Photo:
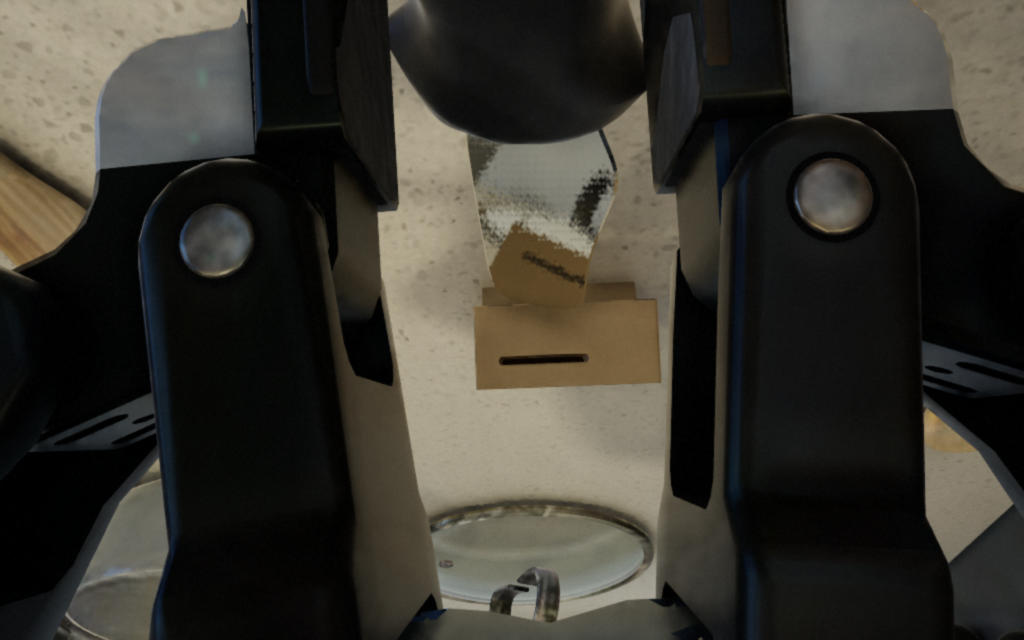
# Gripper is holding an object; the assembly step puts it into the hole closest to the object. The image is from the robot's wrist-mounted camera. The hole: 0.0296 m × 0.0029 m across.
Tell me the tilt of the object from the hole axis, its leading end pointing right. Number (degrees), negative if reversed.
2
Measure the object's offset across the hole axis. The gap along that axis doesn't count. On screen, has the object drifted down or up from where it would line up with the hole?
Up
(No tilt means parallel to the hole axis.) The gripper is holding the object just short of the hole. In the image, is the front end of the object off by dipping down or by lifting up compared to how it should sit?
down
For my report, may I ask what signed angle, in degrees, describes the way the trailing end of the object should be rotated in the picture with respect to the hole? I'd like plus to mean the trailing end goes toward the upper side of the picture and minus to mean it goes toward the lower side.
-7°
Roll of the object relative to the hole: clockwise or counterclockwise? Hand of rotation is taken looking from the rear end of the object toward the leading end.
Clockwise
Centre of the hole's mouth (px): [543, 359]
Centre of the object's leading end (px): [539, 305]
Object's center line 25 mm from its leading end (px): [537, 286]
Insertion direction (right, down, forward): [0.03, 0.08, 1.00]
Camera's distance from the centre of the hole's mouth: 27.2 cm
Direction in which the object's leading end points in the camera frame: [0.05, 0.20, 0.98]
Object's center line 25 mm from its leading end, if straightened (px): [539, 297]
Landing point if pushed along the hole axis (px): [538, 307]
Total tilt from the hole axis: 7°
